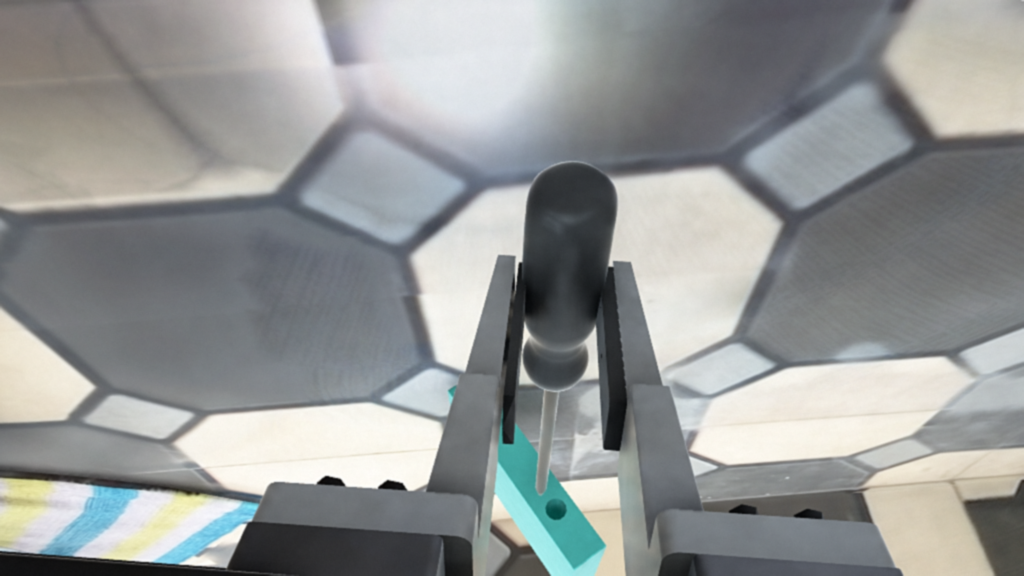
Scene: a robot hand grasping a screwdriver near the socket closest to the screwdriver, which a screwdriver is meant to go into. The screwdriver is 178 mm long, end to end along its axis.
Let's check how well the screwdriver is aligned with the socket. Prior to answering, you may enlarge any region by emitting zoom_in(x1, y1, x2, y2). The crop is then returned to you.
zoom_in(490, 450, 590, 550)
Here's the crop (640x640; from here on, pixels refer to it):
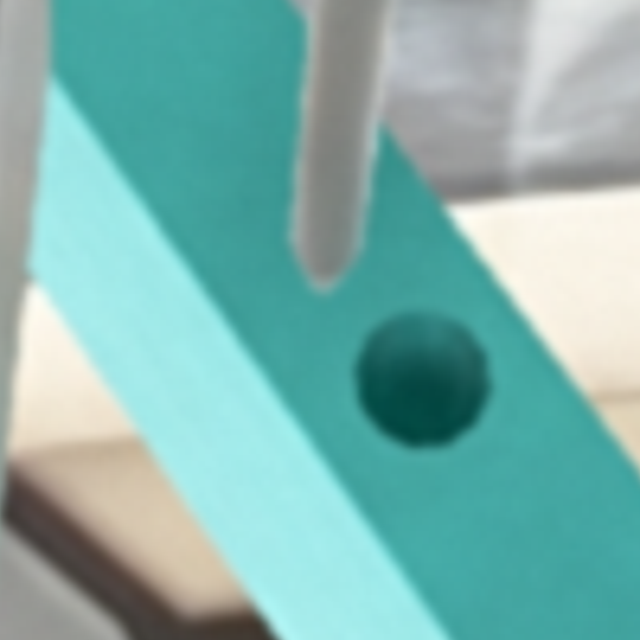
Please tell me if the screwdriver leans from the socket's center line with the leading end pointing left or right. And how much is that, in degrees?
1 deg left
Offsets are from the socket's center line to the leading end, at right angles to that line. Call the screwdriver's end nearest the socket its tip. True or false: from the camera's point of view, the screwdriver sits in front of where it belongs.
True
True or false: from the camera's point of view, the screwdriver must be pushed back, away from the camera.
True
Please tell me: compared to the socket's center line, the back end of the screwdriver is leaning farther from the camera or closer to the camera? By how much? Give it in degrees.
0 deg
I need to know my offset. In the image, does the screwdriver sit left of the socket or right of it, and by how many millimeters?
Left of it, 7 mm
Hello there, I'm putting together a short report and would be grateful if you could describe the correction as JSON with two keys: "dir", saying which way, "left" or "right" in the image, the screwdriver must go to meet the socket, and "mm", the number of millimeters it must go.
{"dir": "right", "mm": 7}
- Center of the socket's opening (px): (422, 378)
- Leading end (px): (322, 282)
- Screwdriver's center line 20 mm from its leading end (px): (334, 172)
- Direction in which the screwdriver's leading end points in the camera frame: [0.00, 0.57, 0.82]
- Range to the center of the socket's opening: 30.7 cm
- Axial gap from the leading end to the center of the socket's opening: 23 mm
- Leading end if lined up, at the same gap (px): (438, 267)
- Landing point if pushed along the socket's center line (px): (313, 392)
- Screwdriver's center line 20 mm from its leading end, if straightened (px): (330, 173)
